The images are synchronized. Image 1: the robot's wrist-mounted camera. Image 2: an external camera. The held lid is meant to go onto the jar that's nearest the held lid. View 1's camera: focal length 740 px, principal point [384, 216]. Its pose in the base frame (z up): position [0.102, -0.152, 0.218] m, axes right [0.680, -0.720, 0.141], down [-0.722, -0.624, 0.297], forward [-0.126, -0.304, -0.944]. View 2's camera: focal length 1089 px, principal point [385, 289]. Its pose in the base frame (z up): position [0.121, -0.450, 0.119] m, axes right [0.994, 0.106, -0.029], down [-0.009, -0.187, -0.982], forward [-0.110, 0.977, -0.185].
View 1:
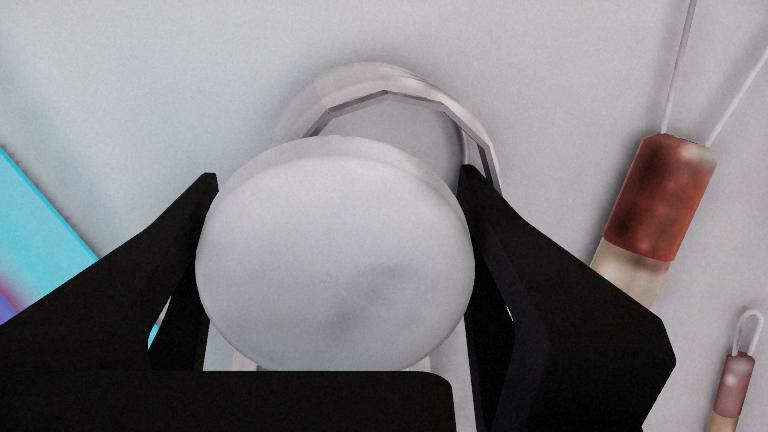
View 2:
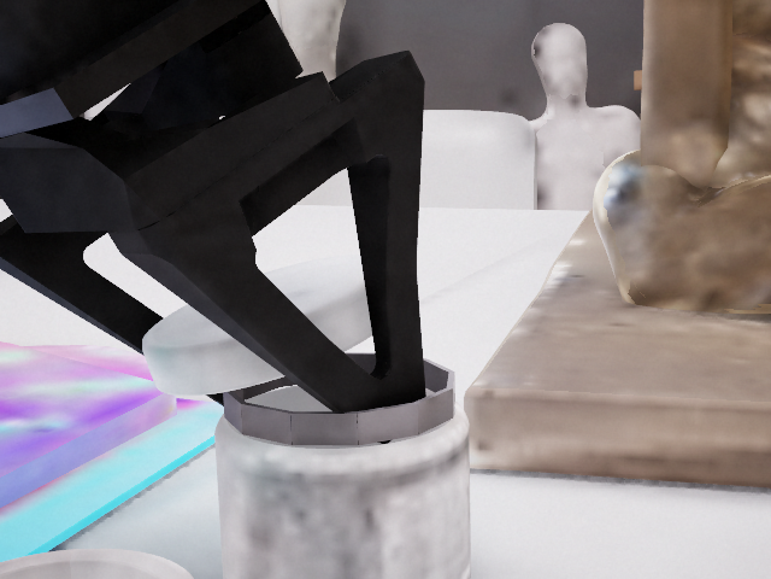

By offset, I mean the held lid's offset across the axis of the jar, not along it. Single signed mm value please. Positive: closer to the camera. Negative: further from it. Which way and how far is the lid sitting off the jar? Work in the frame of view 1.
-3
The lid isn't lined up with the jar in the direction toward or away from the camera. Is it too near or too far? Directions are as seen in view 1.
Too far
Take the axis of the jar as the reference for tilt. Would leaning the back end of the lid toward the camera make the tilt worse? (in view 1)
No
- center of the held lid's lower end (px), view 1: [337, 255]
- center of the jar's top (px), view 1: [392, 209]
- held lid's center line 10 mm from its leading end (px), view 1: [336, 282]
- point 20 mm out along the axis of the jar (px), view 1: [406, 236]
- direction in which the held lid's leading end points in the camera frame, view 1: [-0.03, -0.53, 0.85]
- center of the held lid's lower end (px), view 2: [277, 340]
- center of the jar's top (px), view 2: [340, 379]
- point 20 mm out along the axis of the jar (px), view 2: [337, 295]
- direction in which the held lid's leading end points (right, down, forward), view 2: [0.29, 0.93, 0.24]
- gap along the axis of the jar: 8 mm
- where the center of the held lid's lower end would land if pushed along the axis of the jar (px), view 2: [279, 374]
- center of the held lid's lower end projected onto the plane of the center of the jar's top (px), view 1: [334, 243]
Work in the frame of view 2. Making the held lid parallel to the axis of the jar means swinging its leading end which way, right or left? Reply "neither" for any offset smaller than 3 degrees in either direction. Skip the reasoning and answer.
left
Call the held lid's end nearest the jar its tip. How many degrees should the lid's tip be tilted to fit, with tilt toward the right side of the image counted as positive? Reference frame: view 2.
-15°
